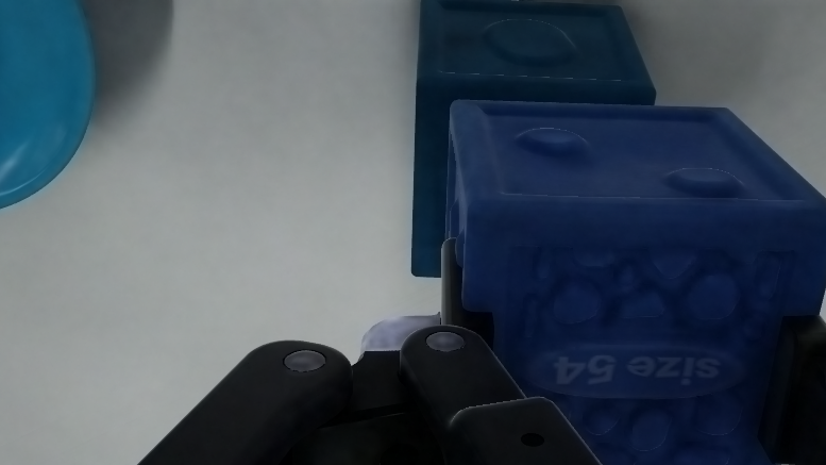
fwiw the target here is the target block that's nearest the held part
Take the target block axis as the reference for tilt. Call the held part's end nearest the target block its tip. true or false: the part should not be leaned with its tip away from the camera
true
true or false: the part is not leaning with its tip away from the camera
false
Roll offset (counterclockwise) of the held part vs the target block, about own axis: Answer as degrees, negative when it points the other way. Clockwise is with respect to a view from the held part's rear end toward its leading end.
0
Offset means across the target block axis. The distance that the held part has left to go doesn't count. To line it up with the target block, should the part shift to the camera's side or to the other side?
the other side
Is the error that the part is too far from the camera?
No
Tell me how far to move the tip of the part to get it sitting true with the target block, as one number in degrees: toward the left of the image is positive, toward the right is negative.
-3°
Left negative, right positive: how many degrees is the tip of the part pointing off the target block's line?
-3°
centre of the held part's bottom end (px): (577, 231)
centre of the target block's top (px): (526, 191)
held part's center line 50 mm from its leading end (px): (626, 361)
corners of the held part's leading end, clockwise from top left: (450, 97), (730, 104), (686, 347), (440, 343)
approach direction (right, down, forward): [-0.02, -0.61, 0.80]
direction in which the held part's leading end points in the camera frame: [-0.03, -0.47, 0.88]
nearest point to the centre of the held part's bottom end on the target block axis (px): (540, 278)
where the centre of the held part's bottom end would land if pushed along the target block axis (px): (558, 148)
